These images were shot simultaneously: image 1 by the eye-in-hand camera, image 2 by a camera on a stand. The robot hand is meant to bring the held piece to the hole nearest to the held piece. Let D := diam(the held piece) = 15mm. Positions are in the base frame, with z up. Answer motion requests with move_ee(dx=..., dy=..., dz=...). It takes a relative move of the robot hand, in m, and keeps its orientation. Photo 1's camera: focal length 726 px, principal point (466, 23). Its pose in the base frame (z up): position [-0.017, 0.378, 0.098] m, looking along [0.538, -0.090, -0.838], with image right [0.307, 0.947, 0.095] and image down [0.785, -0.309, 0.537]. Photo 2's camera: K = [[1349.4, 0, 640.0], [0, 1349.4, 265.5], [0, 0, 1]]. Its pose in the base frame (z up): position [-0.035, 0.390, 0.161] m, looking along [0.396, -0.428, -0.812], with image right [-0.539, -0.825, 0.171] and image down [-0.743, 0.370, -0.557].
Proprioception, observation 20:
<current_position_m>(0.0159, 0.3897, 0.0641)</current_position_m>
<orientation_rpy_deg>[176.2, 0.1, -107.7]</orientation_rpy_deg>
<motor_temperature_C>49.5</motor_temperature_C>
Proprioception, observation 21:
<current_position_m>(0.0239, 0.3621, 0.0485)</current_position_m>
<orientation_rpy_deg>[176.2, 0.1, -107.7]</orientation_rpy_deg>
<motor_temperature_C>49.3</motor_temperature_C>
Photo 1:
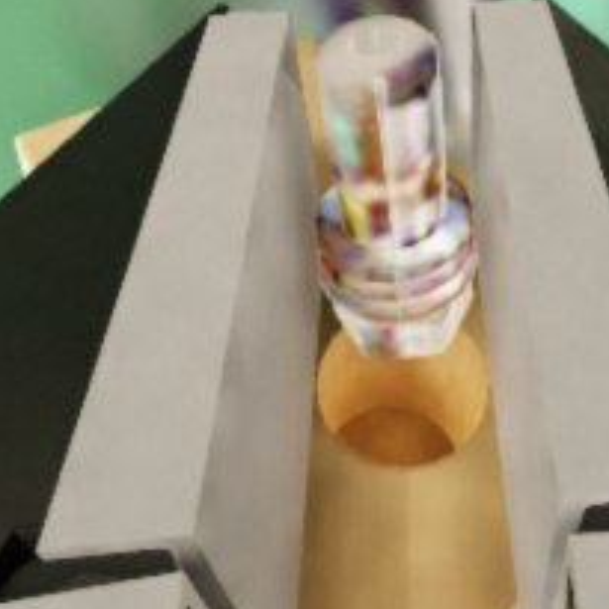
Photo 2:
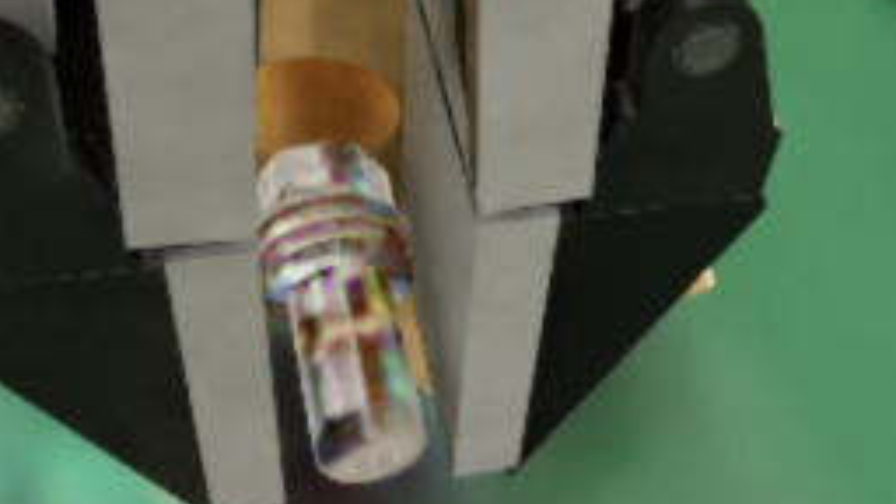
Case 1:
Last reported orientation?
[176.2, 0.1, -107.7]
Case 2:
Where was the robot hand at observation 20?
(0.0159, 0.3897, 0.0641)
